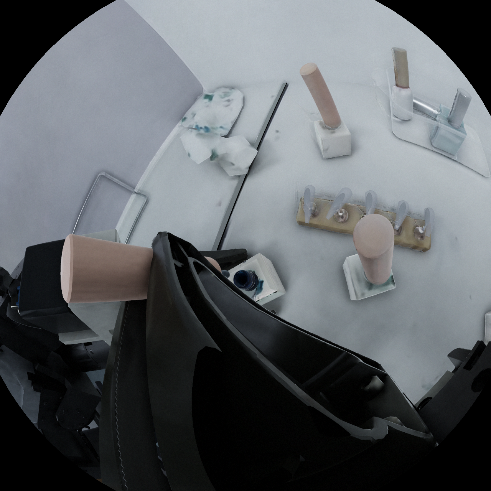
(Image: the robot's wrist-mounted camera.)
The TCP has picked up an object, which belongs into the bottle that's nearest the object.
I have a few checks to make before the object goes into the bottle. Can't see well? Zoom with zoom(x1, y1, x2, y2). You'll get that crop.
zoom(180, 230, 280, 330)
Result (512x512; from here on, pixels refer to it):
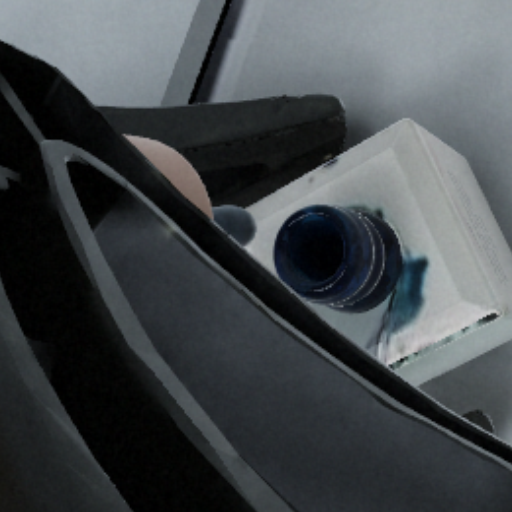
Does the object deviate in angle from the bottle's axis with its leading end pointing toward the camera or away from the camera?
away
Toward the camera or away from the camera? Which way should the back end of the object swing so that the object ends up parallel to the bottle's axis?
away
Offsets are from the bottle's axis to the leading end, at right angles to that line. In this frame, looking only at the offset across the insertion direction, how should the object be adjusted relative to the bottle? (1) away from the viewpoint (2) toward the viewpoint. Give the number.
2
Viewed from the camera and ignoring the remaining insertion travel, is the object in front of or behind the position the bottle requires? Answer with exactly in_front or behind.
behind
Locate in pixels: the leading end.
(241, 228)
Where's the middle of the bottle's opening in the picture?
(312, 250)
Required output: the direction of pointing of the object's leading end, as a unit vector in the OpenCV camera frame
[0.28, 0.14, 0.95]
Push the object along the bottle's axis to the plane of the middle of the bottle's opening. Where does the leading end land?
(293, 242)
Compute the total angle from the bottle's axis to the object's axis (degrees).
11
